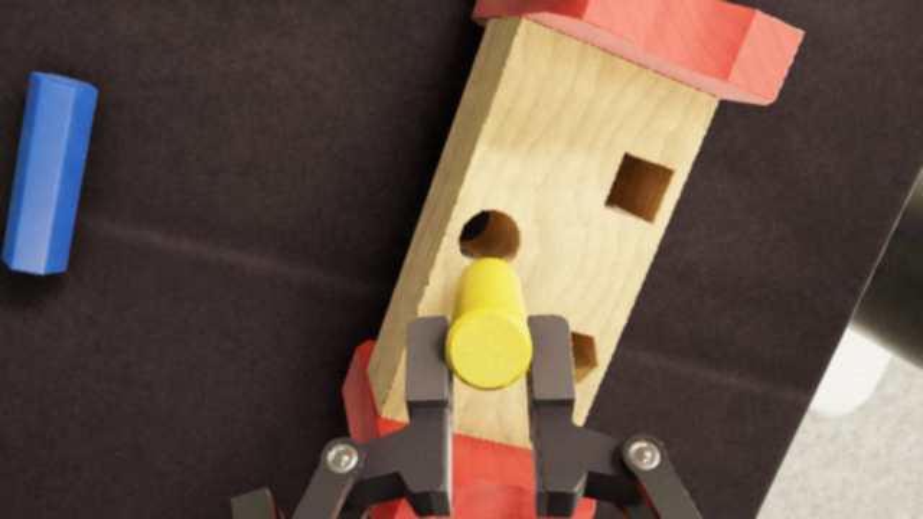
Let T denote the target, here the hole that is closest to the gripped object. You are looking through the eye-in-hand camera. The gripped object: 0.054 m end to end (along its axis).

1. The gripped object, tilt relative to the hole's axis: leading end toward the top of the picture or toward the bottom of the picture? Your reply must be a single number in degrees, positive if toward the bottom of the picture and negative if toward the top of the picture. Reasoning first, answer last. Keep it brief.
Leading end at (488, 287)
50 mm back along its center line: (488, 344)
If it were straight, that would be at (559, 372)
The difference has a component of 29.3 px toward the top of the picture
At about 4.94 px/mm, that's 29.3 / 4.94 = 5.9 mm
Its back end leans asin(5.9 / 50) = 7° that way, so its leading end points toward the bottom of the picture
Answer: 7

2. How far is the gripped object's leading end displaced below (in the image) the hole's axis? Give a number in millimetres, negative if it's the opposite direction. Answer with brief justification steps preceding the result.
Leading end at (488, 287), hole at (490, 241)
Gap along the axis ≈ 6.5 mm
Pushed straight in, it lands at (482, 279)
Its miss has a component of 37.6 px toward the bottom of the picture
Scale that way ≈ 3.72 px/mm
Offset = 37.6 / 3.72 = 10.1 mm
Answer: 10.1

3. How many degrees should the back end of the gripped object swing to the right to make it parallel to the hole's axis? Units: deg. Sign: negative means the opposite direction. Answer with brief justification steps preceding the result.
Leading end at (488, 287)
50 mm back along its center line: (488, 344)
If it were straight, that would be at (559, 372)
The difference has a component of 68.2 px to the left
At about 5.16 px/mm, that's 68.2 / 5.16 = 13.2 mm
Its back end leans asin(13.2 / 50) = 15° that way, so its leading end points to the right
Answer: 15
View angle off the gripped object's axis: 12°
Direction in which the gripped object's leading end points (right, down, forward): [0.04, -0.17, 0.98]
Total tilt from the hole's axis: 17°
